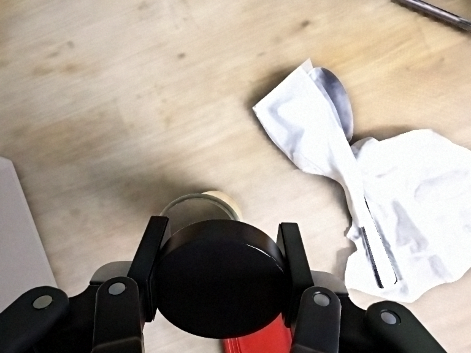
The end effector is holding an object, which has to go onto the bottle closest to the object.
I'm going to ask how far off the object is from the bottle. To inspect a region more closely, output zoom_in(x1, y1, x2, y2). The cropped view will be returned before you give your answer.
zoom_in(60, 83, 330, 353)
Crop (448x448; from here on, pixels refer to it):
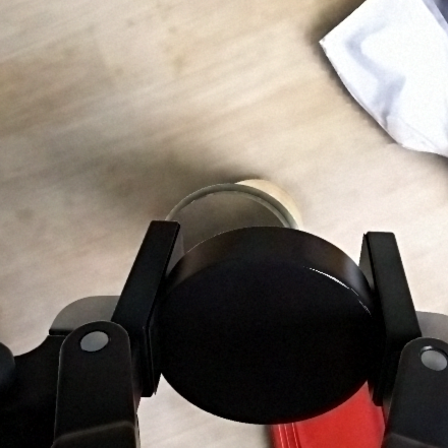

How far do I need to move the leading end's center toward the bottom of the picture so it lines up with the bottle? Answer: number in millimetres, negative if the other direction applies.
-3.0

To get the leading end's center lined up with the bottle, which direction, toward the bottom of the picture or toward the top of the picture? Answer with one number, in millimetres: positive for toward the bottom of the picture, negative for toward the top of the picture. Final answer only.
-3.0

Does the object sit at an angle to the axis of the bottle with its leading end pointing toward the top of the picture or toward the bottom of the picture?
Up

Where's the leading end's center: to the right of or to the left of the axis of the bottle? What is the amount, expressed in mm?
Right, 16.5 mm

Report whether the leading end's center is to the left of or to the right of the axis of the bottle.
Right

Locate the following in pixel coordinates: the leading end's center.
(267, 313)

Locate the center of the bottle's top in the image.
(225, 265)

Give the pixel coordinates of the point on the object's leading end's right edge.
(373, 311)

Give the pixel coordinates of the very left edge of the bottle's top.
(153, 265)

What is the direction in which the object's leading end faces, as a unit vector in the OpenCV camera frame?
[0.00, -0.45, 0.89]

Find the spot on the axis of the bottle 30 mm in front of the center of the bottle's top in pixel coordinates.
(207, 287)

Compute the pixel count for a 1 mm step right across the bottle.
3.2

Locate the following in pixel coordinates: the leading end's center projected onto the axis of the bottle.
(197, 299)

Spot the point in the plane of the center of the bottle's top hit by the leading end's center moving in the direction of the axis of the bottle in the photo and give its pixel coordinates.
(277, 275)
